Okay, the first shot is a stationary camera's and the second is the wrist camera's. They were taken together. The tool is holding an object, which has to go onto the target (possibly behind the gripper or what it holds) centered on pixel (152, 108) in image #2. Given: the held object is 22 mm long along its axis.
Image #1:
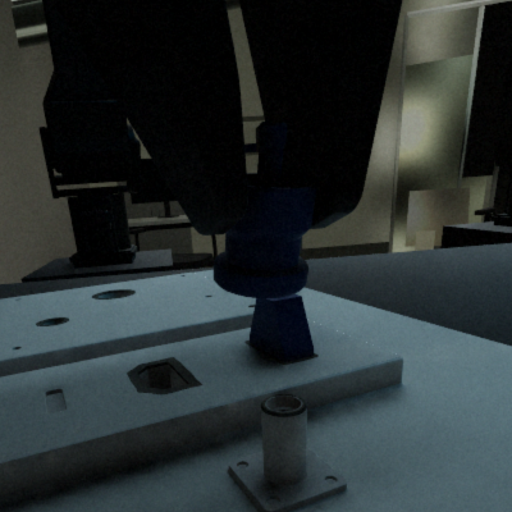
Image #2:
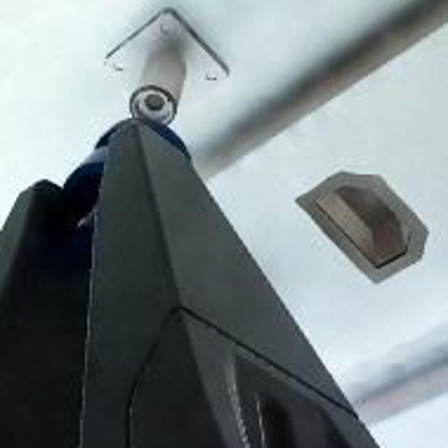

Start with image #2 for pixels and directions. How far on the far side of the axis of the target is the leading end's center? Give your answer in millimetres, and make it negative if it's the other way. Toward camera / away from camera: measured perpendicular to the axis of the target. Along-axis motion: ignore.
-5
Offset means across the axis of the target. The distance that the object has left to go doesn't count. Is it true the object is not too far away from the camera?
Yes
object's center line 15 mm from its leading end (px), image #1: x=268, y=179
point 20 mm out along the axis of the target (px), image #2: x=131, y=173
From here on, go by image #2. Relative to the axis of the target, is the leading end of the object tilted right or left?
right
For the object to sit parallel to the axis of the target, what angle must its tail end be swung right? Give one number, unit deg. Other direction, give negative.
10.6
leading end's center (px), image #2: x=144, y=163
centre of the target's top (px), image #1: x=283, y=403
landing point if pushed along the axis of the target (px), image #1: x=264, y=412
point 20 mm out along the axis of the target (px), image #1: x=281, y=295
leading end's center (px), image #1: x=259, y=281
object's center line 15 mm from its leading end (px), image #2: x=106, y=213
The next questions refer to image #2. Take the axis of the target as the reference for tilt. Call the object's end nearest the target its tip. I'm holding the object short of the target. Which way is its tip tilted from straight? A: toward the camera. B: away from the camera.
B
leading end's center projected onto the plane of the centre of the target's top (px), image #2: x=167, y=88
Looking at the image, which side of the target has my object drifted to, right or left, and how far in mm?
Right, 1 mm
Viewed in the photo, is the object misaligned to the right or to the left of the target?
Right
